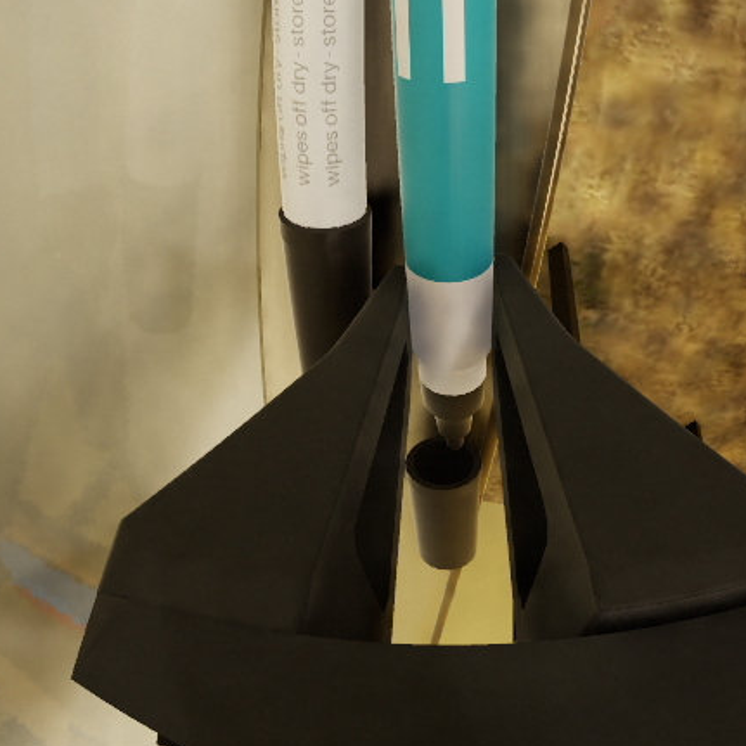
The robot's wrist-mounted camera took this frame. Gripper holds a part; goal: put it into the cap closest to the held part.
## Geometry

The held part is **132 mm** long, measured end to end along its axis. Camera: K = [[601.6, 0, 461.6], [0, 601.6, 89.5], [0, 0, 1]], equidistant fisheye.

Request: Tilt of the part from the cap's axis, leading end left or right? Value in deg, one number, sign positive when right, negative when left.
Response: 0

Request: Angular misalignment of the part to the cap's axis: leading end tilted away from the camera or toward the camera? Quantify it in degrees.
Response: 6° away

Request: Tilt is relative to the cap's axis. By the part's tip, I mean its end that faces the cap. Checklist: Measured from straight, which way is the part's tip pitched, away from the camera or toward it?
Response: The tip is pitched 6° away from the camera.

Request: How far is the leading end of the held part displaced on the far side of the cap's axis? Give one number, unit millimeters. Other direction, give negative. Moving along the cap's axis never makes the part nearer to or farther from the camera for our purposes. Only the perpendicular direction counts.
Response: 2.1

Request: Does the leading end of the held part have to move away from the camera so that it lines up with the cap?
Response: no

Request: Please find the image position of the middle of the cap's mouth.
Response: [443, 462]

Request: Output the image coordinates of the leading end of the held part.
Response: [454, 447]

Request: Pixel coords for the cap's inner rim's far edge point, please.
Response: [442, 440]

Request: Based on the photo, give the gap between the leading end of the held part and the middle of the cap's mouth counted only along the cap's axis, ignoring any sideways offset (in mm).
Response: 2.8

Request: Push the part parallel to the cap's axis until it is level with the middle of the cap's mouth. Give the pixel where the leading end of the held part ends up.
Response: [455, 455]

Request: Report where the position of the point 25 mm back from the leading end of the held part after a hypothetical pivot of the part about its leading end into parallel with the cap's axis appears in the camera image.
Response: [452, 369]
